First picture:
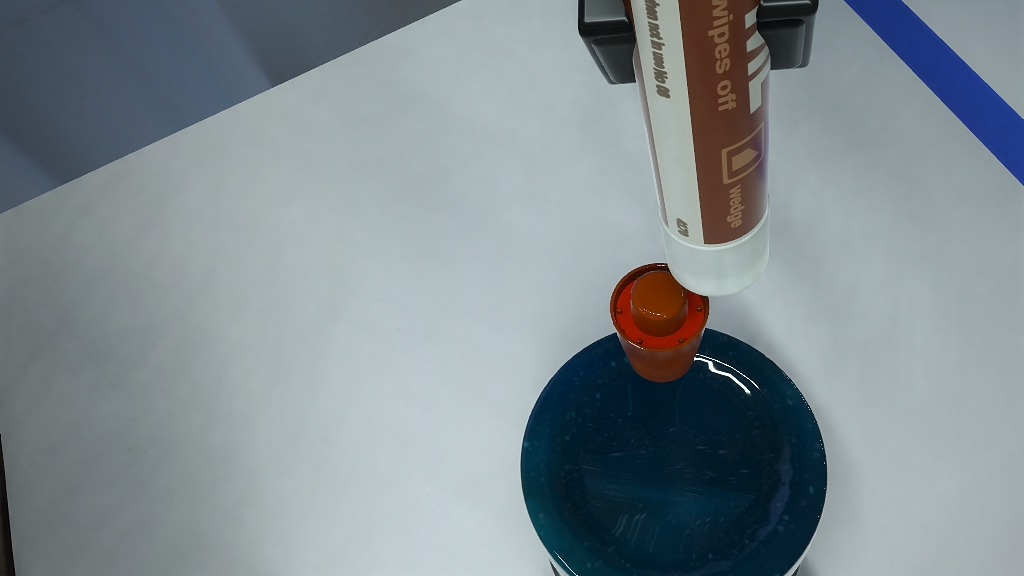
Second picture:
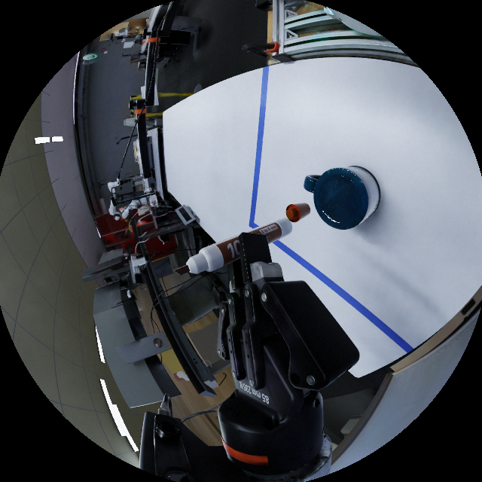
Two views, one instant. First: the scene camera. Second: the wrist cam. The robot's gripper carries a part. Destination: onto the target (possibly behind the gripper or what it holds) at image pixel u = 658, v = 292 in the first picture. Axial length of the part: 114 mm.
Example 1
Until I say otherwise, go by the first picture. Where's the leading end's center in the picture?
(717, 254)

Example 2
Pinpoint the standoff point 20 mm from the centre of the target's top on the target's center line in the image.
(656, 238)

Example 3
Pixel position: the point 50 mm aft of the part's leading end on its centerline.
(700, 56)

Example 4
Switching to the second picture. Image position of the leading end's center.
(285, 226)

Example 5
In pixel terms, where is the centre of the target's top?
(289, 214)

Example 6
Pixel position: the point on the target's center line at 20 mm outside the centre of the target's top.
(275, 219)

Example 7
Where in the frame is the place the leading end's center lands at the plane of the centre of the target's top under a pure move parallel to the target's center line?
(287, 225)

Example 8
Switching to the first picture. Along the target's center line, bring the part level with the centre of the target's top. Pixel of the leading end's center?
(716, 263)

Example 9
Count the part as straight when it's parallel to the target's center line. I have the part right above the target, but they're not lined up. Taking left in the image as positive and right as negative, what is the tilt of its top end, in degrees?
5°

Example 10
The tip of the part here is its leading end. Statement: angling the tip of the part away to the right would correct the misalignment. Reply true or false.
false

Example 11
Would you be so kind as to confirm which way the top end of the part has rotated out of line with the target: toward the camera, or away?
Away

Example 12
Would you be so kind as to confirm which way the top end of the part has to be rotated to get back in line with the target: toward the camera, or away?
Toward

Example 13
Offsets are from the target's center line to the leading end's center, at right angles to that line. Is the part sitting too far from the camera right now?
Yes

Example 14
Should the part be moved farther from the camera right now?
No
